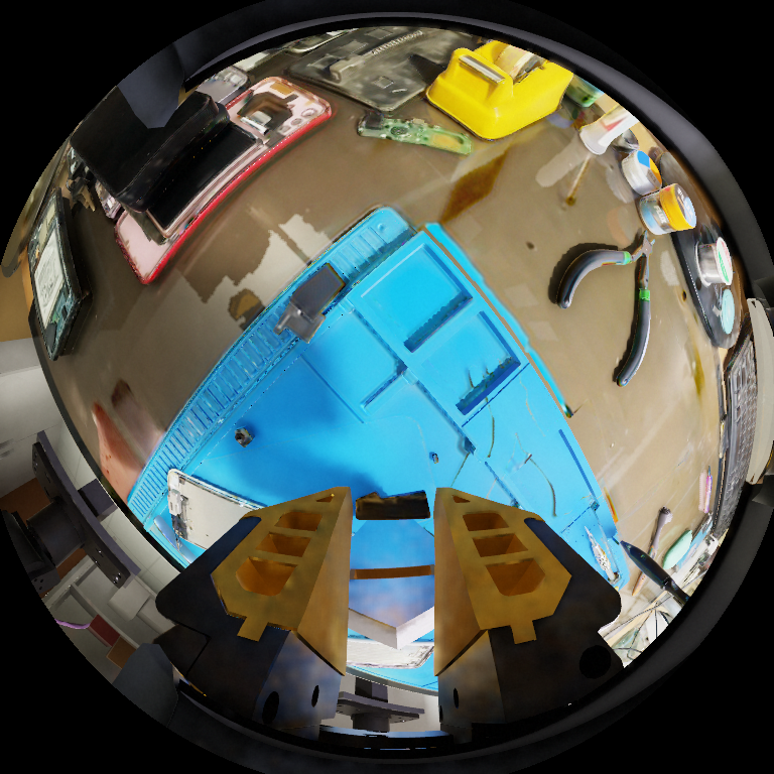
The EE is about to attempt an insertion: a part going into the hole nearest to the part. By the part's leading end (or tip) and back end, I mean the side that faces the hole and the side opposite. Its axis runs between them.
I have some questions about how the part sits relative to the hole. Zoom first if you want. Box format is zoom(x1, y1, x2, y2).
zoom(340, 440, 490, 590)
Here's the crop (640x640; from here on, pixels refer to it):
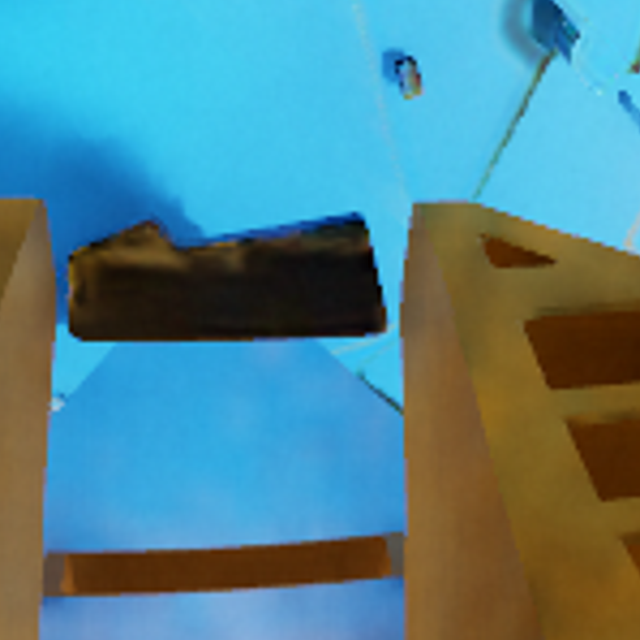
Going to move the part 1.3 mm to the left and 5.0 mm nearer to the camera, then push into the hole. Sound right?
No. Swing the part's back end 8 degrees nearer to the camera, pivoting on its leading end. Twist it 3 degrees anticlockwise, as seen from its back end. Then make that move, and slide it straight in.
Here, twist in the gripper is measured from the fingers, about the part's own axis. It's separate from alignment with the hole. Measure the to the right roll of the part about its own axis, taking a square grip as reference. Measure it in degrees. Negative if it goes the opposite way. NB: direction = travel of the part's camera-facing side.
0
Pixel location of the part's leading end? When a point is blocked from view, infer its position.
[229, 337]
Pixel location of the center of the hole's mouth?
[226, 568]
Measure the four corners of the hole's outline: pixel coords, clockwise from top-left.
[64, 553], [385, 535], [393, 575], [61, 594]
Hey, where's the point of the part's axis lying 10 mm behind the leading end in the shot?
[226, 231]
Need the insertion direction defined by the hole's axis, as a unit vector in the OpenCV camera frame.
[0.05, 0.98, 0.19]
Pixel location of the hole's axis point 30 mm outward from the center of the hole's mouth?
[212, 322]
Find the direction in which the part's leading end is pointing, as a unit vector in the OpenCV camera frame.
[0.03, 1.00, 0.05]
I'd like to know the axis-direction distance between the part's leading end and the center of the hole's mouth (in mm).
24.5 mm
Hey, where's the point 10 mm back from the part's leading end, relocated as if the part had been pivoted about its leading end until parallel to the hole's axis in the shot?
[224, 240]
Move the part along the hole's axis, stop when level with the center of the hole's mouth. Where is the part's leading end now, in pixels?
[238, 530]
